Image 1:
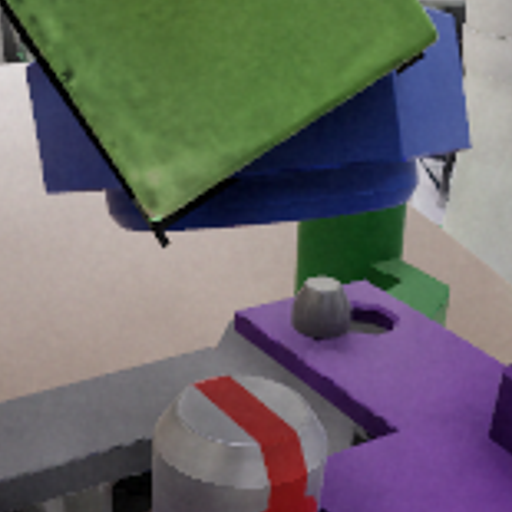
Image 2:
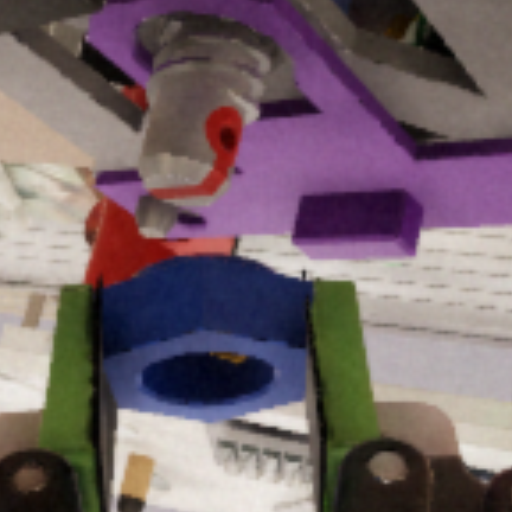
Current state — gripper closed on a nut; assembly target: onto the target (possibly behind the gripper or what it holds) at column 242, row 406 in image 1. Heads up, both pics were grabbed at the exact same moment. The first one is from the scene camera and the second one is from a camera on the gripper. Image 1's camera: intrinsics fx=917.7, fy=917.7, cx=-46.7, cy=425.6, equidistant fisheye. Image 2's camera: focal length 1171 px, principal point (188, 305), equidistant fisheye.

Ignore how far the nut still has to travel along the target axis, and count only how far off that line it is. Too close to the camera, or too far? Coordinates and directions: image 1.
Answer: Too far.
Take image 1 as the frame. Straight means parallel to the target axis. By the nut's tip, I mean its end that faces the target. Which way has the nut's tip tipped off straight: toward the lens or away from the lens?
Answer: Toward the lens, by 15°.
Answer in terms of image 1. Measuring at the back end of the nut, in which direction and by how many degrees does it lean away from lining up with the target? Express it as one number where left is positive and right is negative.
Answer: +8°
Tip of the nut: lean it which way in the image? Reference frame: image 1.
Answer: Left
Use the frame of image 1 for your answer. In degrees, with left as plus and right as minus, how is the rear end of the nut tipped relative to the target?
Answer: +8°
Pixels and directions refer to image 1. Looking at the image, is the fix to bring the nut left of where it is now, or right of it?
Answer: The fix is to bring it left.
